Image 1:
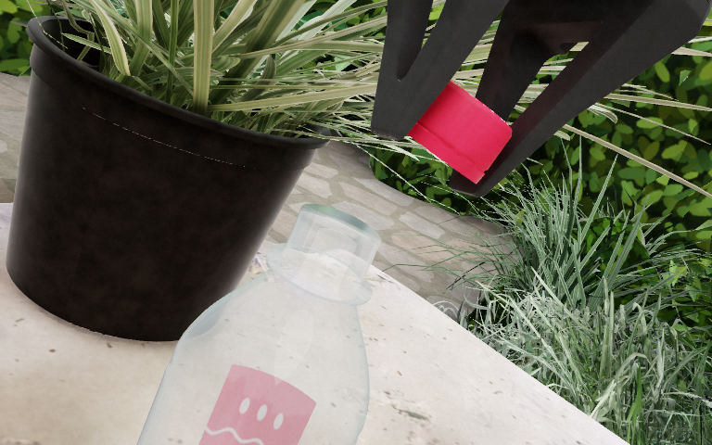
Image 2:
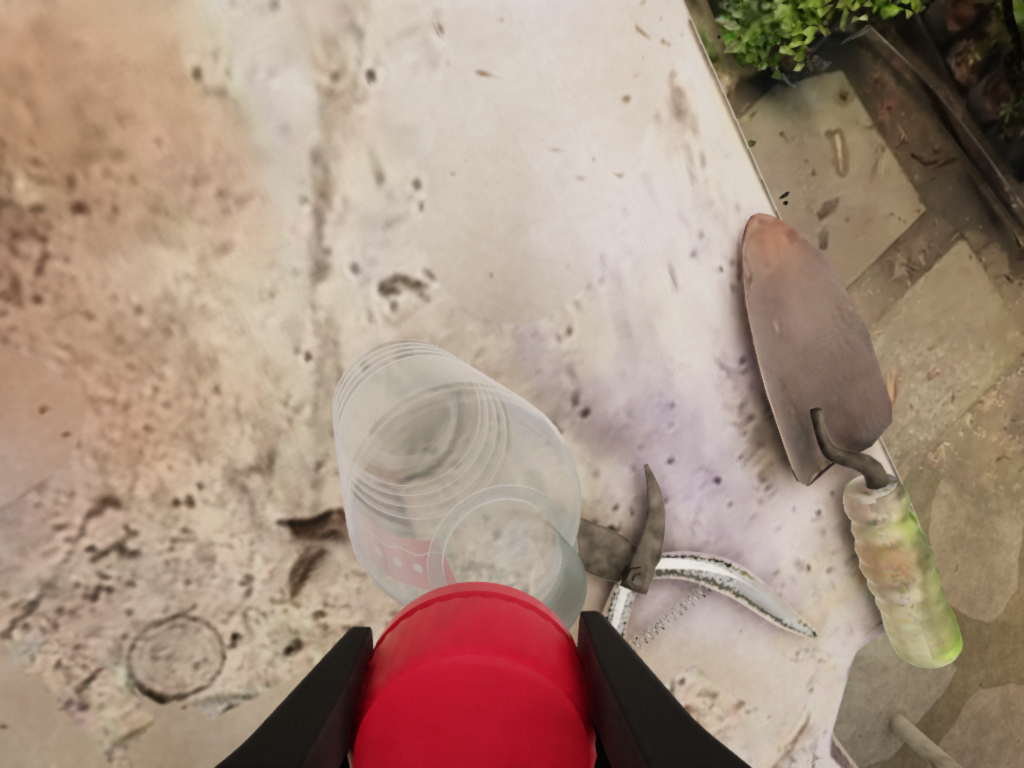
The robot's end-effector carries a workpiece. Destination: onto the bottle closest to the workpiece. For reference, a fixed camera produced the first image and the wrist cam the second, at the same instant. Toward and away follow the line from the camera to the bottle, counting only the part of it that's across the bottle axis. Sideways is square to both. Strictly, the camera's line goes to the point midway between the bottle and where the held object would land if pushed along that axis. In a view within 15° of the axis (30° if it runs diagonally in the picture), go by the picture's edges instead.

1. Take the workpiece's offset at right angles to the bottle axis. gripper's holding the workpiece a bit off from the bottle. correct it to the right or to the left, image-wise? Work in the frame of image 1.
to the left
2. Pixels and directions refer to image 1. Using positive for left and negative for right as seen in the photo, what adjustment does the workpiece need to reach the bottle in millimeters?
+14.6 mm
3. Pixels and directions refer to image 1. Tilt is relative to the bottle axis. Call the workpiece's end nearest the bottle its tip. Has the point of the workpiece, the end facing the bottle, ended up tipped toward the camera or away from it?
Toward the camera
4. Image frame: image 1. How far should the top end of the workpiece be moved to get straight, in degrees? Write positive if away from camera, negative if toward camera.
-8°
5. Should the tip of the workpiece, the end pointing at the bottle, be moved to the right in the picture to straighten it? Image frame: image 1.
Yes
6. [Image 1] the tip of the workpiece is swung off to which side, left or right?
left
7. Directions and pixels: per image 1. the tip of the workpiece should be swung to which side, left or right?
right
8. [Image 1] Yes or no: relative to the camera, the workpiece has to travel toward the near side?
Yes
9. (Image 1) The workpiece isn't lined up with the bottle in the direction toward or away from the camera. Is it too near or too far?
Too far
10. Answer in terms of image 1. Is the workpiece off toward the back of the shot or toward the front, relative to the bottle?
Toward the back
